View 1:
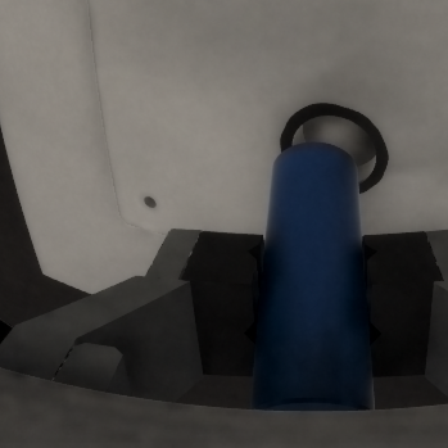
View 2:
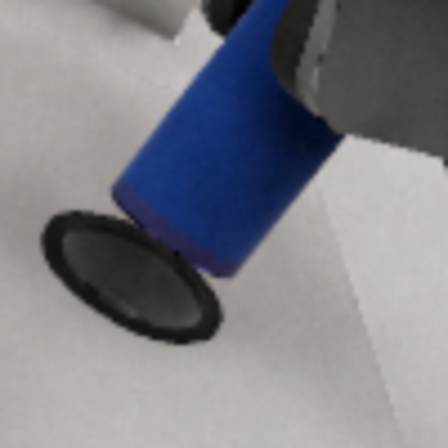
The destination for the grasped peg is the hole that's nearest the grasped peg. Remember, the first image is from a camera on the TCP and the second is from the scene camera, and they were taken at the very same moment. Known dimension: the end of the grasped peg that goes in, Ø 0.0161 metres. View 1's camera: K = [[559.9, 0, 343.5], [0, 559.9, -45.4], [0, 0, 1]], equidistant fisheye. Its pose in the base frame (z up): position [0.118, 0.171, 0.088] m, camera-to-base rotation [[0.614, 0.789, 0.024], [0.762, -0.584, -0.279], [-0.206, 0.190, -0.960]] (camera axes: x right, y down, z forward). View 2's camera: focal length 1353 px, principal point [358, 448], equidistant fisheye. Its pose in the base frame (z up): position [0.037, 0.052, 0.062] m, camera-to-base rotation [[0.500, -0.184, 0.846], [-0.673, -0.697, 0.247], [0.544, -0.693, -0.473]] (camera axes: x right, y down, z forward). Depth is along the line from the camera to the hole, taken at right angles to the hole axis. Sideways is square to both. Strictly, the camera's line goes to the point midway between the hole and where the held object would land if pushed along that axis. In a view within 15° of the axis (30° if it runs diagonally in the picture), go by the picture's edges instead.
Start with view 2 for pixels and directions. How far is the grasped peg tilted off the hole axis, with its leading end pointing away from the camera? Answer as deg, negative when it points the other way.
-17
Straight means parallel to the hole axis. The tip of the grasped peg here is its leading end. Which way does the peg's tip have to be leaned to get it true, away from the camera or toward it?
Away
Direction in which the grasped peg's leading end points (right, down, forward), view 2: [-0.62, 0.76, 0.19]
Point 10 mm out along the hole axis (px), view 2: [179, 202]
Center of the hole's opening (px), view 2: [134, 275]
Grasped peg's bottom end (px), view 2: [169, 236]
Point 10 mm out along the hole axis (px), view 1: [321, 180]
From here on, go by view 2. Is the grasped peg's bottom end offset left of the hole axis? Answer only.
No
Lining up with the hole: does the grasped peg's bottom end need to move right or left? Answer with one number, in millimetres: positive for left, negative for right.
1.0
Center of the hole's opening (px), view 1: [333, 153]
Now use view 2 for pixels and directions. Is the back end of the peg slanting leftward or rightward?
It slants rightward.
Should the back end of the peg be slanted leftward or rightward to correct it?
It should be slanted leftward.
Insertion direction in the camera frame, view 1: [0.21, -0.19, 0.96]
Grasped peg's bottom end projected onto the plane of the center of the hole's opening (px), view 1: [323, 153]
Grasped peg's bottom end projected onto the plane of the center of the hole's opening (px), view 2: [138, 286]
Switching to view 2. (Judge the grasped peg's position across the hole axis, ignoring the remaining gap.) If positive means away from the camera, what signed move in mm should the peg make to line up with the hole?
+1.8 mm
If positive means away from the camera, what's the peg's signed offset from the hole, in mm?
-1.8 mm
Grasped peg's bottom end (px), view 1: [314, 171]
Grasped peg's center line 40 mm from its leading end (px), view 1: [314, 359]
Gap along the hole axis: 7.0 mm
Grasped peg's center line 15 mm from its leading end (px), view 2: [257, 121]
